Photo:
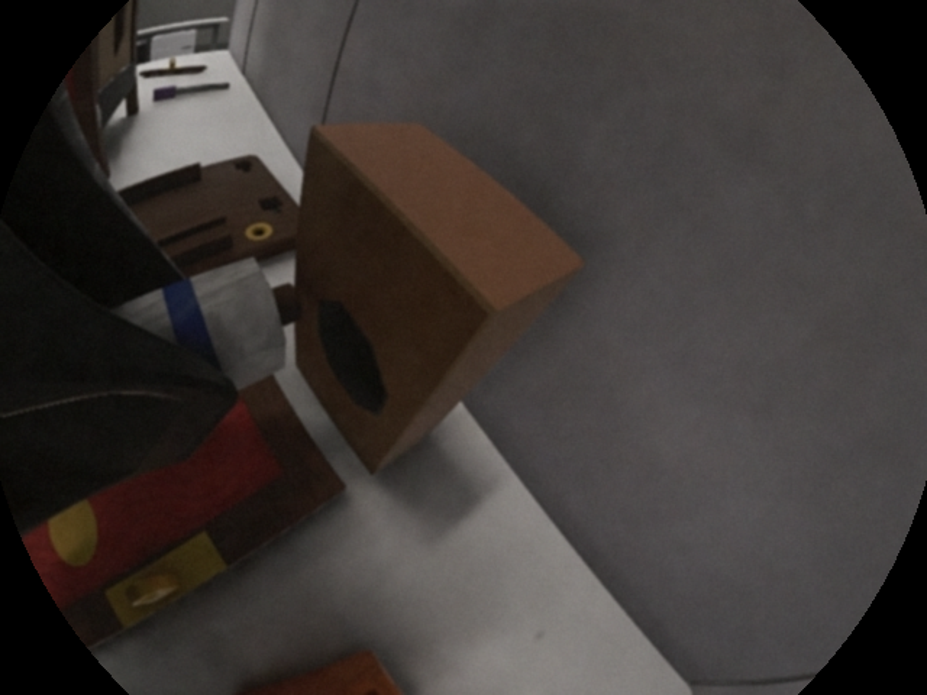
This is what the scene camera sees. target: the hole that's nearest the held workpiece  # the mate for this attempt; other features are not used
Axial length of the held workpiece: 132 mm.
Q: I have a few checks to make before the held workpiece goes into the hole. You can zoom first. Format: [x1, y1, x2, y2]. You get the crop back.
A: [130, 100, 550, 520]
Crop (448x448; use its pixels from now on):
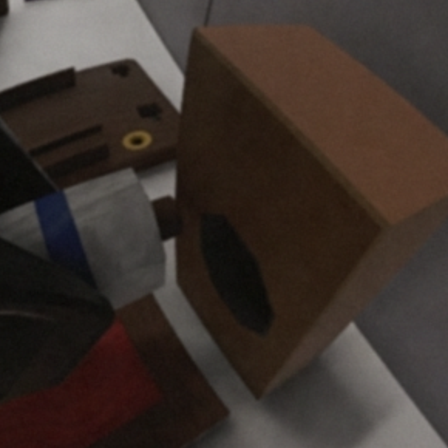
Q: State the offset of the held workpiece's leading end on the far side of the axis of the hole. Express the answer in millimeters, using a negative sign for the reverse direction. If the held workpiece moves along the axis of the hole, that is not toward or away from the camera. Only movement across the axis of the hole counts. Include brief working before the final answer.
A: Leading end at [174, 215], hole at [231, 276]
Gap along the axis ≈ 6.3 mm
Pushed straight in, it lands at [199, 205]
Its miss has a component of 2.3 px away from the camera
Scale that way ≈ 1.59 px/mm
Offset = 2.3 / 1.59 = 1.4 mm
Answer: 1.4
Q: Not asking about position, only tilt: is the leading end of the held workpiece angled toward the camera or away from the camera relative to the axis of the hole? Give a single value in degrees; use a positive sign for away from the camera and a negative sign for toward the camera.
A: 4
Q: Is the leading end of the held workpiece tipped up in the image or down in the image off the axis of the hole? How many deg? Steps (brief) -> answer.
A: Leading end at [174, 215]
20 mm back along its center line: [88, 248]
If it were straight, that would be at [89, 252]
The difference has a component of 2.9 px up in the image
At about 5.09 px/mm, that's 2.9 / 5.09 = 0.6 mm
Its rear end leans asin(0.6 / 20) = 2° that way, so its leading end points down in the image
Answer: 2° down
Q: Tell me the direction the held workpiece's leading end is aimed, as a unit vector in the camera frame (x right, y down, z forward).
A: [0.62, -0.37, 0.69]
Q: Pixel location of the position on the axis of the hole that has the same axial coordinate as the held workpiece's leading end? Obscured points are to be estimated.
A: [207, 288]
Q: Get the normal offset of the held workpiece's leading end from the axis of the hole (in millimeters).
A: 17.3
